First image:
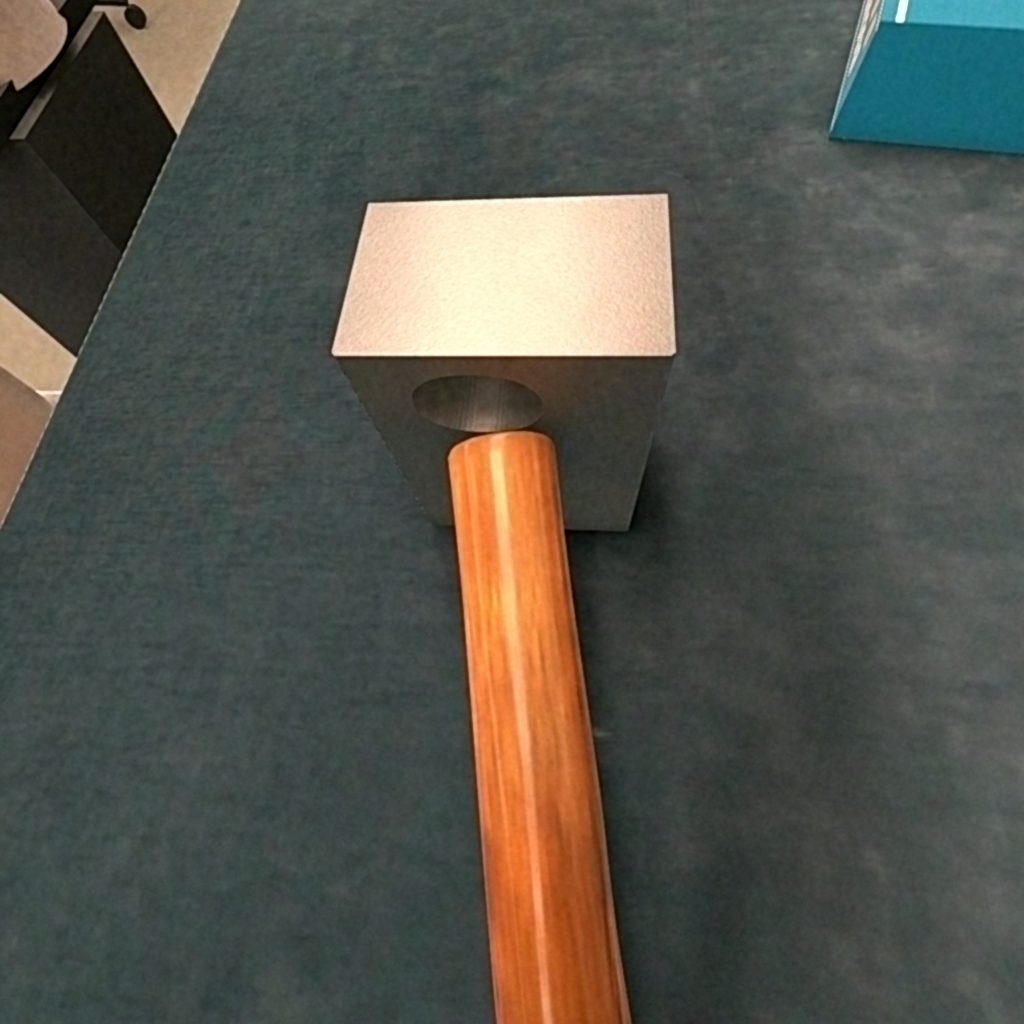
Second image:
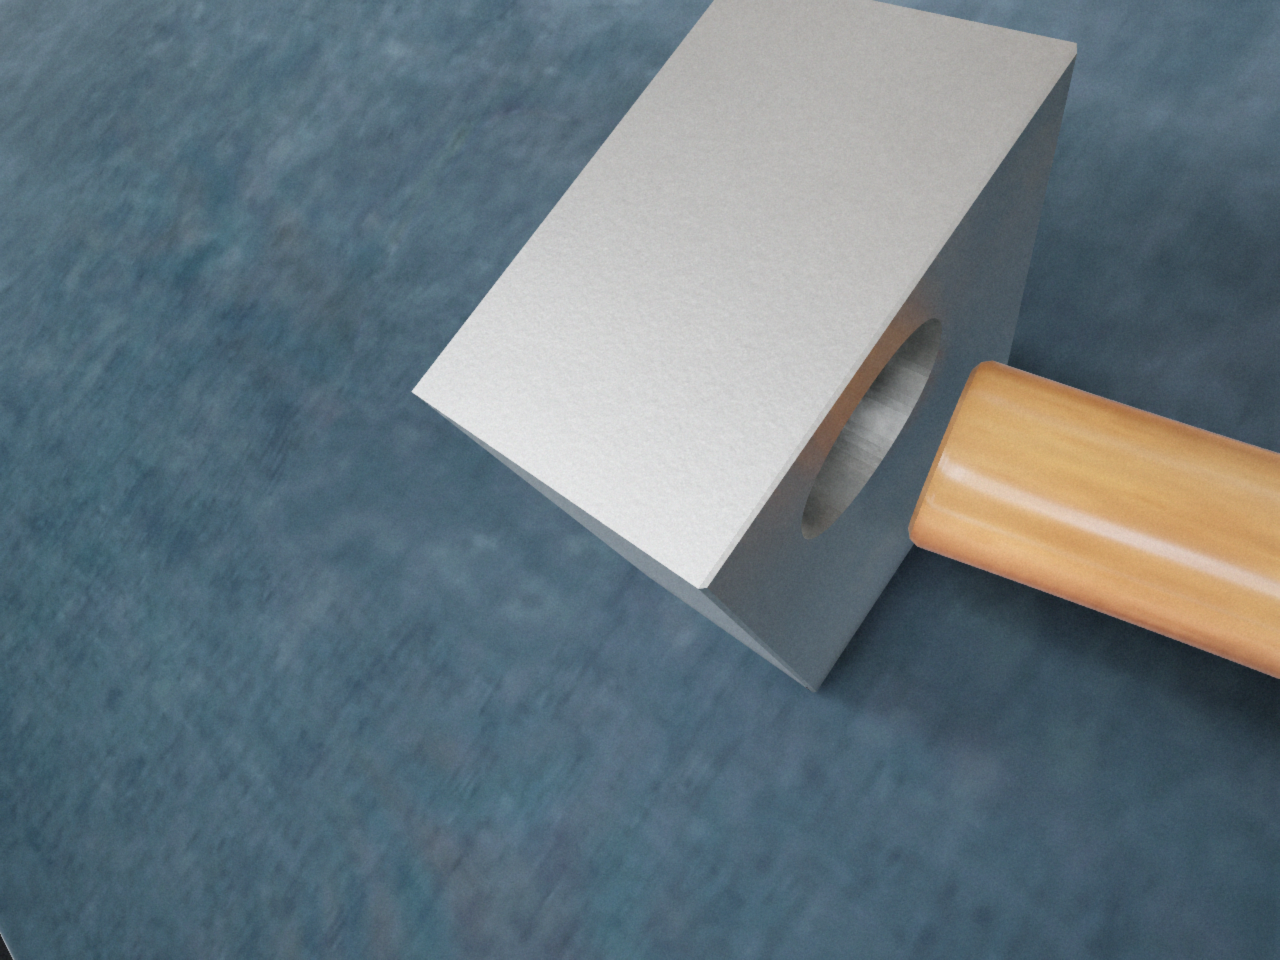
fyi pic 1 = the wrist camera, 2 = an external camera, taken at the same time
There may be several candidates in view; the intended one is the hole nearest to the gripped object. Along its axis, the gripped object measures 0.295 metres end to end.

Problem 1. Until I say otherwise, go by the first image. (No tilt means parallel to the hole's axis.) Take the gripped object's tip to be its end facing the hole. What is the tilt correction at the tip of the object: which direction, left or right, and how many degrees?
Right, 11°
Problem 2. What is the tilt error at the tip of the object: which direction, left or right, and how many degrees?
Left, 11°
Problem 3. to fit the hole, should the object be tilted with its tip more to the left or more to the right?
right
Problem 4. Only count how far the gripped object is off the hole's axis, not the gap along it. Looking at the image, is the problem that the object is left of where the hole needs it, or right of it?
It's right of it.
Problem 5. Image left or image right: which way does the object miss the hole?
Image right
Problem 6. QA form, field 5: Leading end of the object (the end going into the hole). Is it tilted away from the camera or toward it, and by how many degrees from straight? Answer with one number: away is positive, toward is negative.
-3°
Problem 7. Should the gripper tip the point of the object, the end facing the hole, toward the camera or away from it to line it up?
Away from it
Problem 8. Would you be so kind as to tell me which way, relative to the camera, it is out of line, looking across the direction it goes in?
Away from the camera
